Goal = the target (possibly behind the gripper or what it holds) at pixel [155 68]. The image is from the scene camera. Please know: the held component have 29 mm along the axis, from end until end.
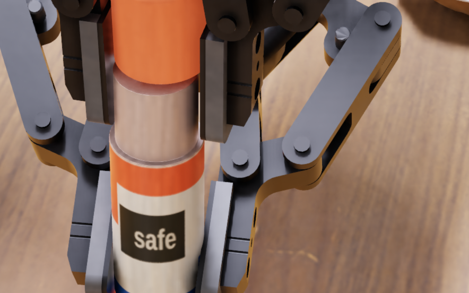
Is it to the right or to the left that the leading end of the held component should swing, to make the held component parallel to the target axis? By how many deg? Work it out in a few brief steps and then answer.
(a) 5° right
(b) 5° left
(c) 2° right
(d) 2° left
Leading end at (162, 53)
10 mm back along its center line: (161, 25)
If it were straight, that would be at (162, 24)
The difference has a component of 1.0 px to the left
At about 3.65 px/mm, that's 1.0 / 3.65 = 0.3 mm
Its upper end leans asin(0.3 / 10) = 2° that way, so its leading end points to the right
Answer: d

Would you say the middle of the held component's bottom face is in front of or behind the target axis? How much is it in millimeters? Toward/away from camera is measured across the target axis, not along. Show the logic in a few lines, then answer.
Leading end at (162, 53), target at (155, 68)
Gap along the axis ≈ 2.8 mm
Pushed straight on, it lands at (162, 61)
Its miss has a component of 6.9 px away from the viewer
Scale that way ≈ 2.19 px/mm
Offset = 6.9 / 2.19 = 3.2 mm
Answer: Behind, 3.2 mm

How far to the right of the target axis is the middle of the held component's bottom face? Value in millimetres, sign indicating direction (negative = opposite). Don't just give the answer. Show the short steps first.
Leading end at (162, 53), target at (155, 68)
Gap along the axis ≈ 2.8 mm
Pushed straight on, it lands at (162, 61)
Its miss has a component of 7.2 px to the right
Scale that way ≈ 3.6 px/mm
Offset = 7.2 / 3.6 = 2.0 mm
Answer: 2.0

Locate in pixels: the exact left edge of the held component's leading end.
(114, 55)

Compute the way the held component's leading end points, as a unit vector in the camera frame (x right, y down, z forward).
[0.01, 0.75, 0.67]

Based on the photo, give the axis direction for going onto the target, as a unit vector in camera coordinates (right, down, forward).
[-0.01, 0.76, 0.65]

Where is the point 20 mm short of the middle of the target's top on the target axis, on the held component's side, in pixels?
(154, 10)
